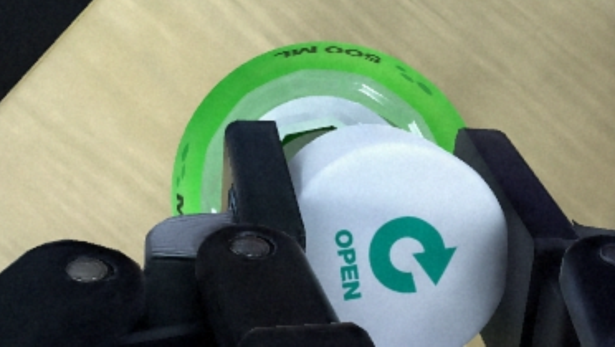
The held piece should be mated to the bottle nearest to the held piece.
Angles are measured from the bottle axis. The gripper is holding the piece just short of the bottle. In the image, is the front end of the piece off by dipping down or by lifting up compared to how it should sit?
up
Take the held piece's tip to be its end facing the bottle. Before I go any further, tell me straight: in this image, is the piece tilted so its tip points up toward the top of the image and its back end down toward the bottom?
Yes
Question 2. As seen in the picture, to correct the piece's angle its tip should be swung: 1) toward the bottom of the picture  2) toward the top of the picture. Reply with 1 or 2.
1
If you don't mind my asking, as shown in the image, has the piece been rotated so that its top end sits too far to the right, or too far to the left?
Its top end sits 10° too far to the right.
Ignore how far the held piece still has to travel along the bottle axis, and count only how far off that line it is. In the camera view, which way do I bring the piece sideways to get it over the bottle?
To the left
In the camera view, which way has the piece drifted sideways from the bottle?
To the right
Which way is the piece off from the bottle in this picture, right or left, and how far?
Right, 7 mm
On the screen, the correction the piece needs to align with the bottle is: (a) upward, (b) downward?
(a) upward
